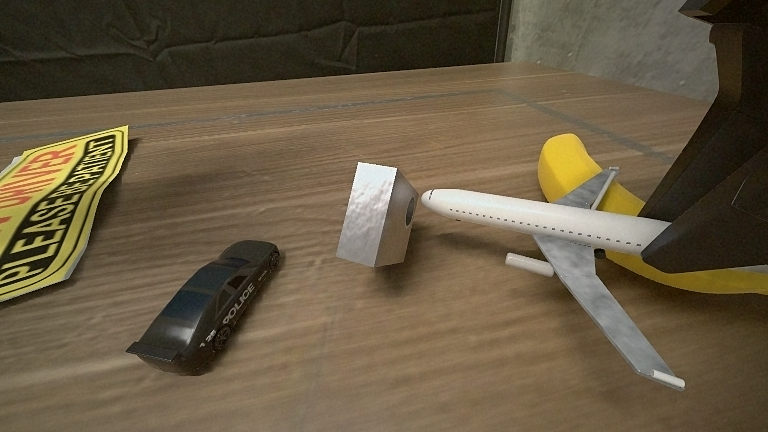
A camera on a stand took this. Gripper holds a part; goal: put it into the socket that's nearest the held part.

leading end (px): (421, 197)
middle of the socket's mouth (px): (410, 211)
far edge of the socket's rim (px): (413, 211)
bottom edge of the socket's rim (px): (407, 226)
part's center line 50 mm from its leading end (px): (520, 215)
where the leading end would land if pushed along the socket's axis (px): (414, 196)
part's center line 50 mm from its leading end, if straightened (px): (519, 215)
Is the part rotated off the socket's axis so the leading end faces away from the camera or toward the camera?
away
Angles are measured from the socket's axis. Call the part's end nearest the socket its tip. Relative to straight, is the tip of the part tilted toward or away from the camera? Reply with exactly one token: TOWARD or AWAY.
AWAY
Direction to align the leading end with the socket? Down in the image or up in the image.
down
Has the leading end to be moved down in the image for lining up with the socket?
yes
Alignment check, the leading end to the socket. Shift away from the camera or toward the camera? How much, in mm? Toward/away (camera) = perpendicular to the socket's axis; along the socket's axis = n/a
Unclear from this view: probably between 7 mm toward and 4 mm away. I'd look again from closer, or from another side.
